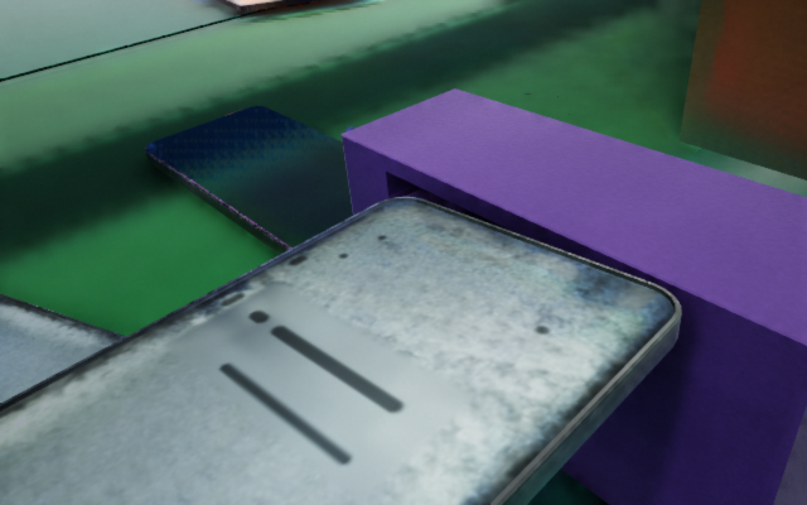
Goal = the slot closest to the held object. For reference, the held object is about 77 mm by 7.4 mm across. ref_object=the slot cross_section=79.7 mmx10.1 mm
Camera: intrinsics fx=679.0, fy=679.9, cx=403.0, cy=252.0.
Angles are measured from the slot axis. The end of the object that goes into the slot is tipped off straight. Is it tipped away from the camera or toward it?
away

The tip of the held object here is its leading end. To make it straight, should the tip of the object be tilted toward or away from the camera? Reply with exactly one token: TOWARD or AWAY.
TOWARD

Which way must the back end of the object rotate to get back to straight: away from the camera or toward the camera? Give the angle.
Away from the camera, 5°

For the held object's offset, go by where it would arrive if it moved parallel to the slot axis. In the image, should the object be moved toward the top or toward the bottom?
Top

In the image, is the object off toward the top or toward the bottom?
Bottom

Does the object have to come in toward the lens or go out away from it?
out

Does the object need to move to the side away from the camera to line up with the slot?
Yes

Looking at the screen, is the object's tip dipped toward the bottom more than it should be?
No

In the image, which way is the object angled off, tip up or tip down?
Tip up

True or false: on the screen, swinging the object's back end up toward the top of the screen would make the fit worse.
False
